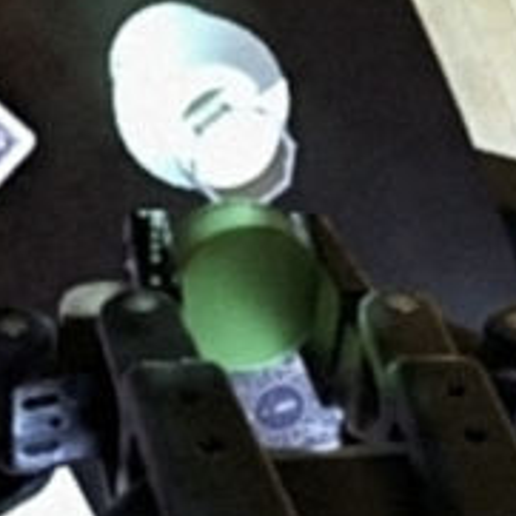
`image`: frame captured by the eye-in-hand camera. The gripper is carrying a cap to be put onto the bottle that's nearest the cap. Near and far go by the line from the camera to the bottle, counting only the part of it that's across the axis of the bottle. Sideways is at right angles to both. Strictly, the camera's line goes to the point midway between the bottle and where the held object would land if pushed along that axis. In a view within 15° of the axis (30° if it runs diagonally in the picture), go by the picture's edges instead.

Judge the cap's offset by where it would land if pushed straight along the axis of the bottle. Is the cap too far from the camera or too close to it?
Too far from the camera, by 10.0 mm.

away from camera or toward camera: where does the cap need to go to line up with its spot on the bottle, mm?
toward camera, 10.0 mm

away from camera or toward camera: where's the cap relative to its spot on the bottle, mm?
away from camera, 10.0 mm

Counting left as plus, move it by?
-12.5 mm
